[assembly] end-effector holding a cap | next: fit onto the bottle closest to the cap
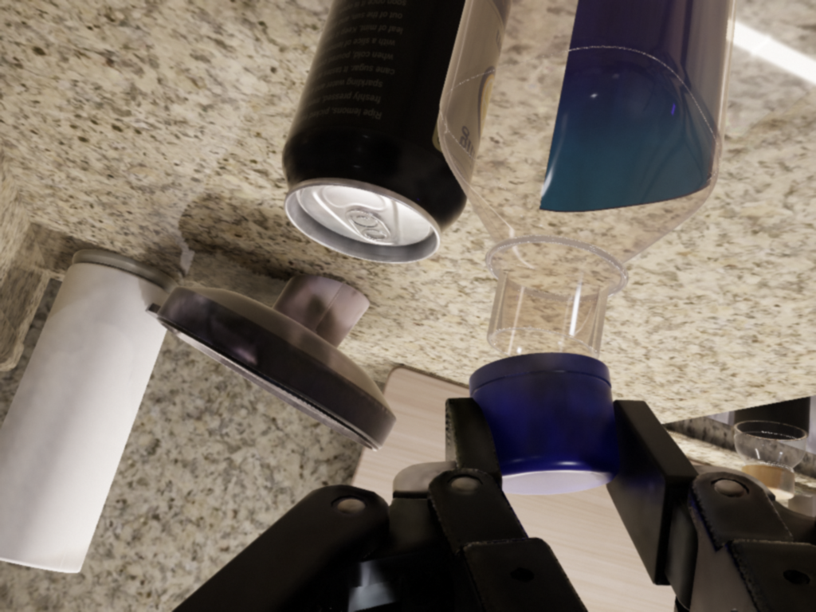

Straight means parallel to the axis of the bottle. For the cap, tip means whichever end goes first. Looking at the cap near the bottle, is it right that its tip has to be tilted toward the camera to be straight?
Yes

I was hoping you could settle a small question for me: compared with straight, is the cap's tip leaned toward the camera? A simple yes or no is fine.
No

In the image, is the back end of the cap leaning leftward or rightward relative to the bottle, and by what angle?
Rightward, 14°

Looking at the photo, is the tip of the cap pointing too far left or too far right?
It's pointing too far left.

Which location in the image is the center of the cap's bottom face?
(538, 377)

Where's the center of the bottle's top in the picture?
(541, 347)

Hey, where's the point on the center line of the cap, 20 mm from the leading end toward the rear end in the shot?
(546, 467)

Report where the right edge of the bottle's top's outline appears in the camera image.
(599, 358)

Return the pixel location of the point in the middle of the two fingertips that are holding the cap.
(539, 438)

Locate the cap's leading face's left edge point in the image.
(468, 380)

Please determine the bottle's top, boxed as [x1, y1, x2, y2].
[486, 326, 599, 367]

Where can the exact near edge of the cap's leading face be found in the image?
(541, 351)

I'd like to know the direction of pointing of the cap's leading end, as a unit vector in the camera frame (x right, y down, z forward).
[-0.02, -0.91, 0.42]

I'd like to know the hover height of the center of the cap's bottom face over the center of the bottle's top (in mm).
6.9 mm

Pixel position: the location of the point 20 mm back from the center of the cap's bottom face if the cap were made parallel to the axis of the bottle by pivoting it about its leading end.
(522, 466)
